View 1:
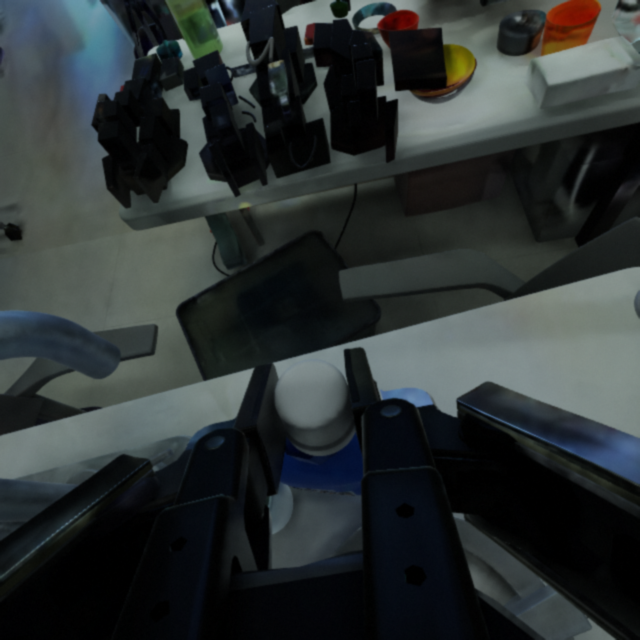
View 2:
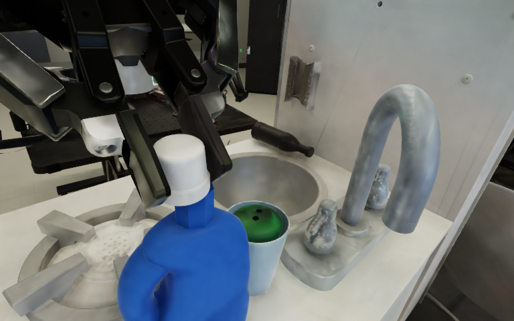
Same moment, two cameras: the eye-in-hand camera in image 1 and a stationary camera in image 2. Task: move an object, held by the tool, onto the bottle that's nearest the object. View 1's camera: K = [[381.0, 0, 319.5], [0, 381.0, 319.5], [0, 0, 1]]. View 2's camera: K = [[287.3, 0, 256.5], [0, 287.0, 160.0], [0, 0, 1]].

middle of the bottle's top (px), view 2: (193, 186)
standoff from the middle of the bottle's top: 3.3 mm
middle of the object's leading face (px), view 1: (320, 416)
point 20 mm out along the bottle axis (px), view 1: (289, 416)
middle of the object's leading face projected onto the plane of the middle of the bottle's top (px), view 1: (322, 419)
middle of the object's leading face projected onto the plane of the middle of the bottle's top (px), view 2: (182, 193)
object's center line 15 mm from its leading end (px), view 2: (180, 161)

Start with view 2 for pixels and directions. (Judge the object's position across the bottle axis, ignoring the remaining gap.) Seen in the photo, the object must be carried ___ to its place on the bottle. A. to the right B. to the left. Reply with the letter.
A

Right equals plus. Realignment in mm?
5.0 mm

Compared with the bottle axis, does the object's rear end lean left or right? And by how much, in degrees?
1° left

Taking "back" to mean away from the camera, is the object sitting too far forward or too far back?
too far forward

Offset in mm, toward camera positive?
4.8 mm
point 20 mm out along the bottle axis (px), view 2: (191, 150)

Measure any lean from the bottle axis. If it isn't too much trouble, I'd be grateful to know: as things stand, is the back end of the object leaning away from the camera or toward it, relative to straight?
Toward

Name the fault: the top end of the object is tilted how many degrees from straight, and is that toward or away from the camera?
6 degrees toward the camera
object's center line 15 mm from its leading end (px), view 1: (314, 401)
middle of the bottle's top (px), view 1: (304, 428)
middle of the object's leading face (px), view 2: (182, 187)
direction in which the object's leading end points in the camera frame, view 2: [-0.08, 0.81, 0.58]
